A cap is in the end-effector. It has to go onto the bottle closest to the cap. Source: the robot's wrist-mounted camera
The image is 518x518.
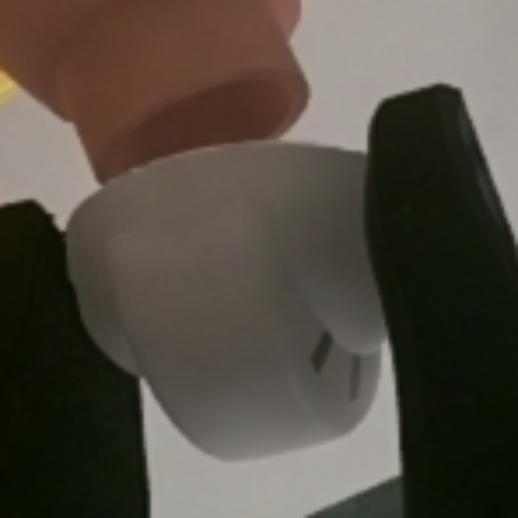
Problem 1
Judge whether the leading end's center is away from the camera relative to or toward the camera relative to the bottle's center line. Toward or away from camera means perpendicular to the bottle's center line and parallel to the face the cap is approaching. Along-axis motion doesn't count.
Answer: Away

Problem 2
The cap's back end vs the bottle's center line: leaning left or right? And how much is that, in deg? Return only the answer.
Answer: Left, 16°

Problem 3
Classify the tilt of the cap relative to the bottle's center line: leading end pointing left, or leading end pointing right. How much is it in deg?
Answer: Right, 16°

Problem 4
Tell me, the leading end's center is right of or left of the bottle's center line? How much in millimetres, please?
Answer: Right, 0.2 mm

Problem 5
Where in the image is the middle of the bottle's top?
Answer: (203, 133)

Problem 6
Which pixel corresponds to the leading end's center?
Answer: (239, 208)

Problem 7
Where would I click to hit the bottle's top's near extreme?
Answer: (184, 89)

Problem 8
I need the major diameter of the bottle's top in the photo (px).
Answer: 236 px

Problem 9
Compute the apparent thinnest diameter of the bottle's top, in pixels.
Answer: 93 px

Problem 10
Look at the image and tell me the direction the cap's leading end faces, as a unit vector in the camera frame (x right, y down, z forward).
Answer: [-0.10, -0.85, 0.52]

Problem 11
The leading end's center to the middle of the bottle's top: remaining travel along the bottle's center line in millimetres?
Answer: 6.5 mm

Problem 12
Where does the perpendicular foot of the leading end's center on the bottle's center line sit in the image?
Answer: (234, 202)

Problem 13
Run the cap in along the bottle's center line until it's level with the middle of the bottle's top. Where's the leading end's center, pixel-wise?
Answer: (209, 140)

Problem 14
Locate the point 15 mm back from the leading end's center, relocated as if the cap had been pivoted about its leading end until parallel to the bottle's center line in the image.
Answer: (314, 376)
